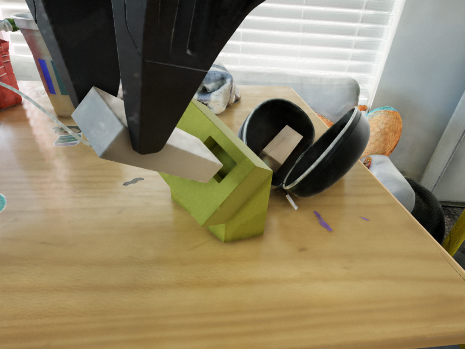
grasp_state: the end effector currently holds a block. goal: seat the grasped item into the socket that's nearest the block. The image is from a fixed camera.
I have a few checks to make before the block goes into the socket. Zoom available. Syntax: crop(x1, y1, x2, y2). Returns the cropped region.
crop(100, 90, 300, 290)
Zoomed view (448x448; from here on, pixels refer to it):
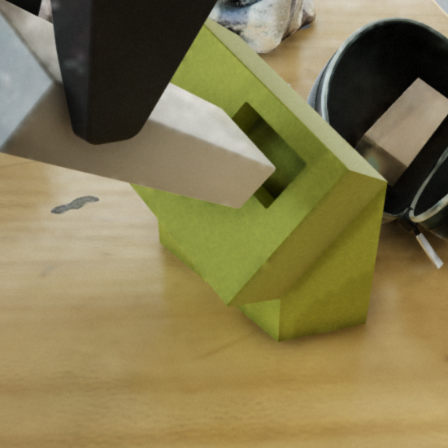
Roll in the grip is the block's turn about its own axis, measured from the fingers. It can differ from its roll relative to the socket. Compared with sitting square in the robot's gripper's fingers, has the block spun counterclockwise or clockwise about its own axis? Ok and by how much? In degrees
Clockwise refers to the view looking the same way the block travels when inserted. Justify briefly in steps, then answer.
Across its leading end, its midline runs from [212, 178] to [248, 137]
Square in the fingers, that would run from [218, 183] to [241, 132]
So it's rolled about 20° clockwise
Final answer: 20 degrees clockwise
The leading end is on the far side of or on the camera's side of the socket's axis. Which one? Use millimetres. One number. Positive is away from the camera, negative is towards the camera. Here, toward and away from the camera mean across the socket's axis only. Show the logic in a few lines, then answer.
Leading end at [230, 157], socket at [256, 154]
Gap along the axis ≈ 12.2 mm
Pushed straight in, it lands at [253, 163]
Its miss has a component of 0.6 px away from the camera
Scale that way ≈ 3.1 px/mm
Offset = 0.6 / 3.1 = 0.2 mm
Final answer: 0.2
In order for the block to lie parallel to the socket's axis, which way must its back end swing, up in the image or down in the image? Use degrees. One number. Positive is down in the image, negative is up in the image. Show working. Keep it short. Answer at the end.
Leading end at [230, 157]
50 mm back along its center line: [98, 109]
If it were straight, that would be at [92, 124]
The difference has a component of 16.5 px up in the image
At about 5.24 px/mm, that's 16.5 / 5.24 = 3.1 mm
Its back end leans asin(3.1 / 50) = 4° that way, so its leading end points down in the image
Final answer: 4
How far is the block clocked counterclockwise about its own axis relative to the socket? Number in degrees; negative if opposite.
0
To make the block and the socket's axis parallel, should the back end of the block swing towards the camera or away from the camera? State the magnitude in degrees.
0 degrees
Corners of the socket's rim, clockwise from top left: [245, 100], [307, 163], [266, 210], [209, 145]
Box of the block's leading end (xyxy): [186, 107, 277, 210]
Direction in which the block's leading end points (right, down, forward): [0.41, 0.14, 0.90]
